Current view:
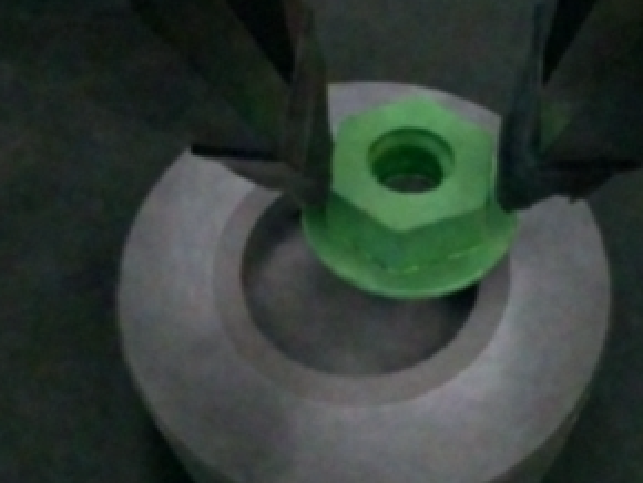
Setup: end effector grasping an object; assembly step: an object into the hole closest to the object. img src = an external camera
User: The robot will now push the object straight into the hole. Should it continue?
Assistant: Not yet. Swing the object's rear end 4° to the near side, pivoting on its lower end. Shift the object 7.9 mm left and 9.1 mm to the near side. Then guide it straight in.
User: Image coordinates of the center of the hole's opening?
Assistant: (359, 265)
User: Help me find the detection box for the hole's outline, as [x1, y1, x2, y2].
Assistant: [240, 168, 480, 376]
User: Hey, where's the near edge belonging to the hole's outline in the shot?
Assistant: (358, 377)
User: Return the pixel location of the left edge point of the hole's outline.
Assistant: (240, 265)
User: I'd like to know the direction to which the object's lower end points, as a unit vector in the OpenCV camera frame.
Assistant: [0.06, 0.60, 0.80]
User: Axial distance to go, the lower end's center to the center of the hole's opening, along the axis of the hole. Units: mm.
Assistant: 2.0 mm
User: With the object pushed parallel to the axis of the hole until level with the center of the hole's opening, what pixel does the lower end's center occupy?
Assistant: (408, 216)
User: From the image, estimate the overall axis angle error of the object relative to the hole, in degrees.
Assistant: 4
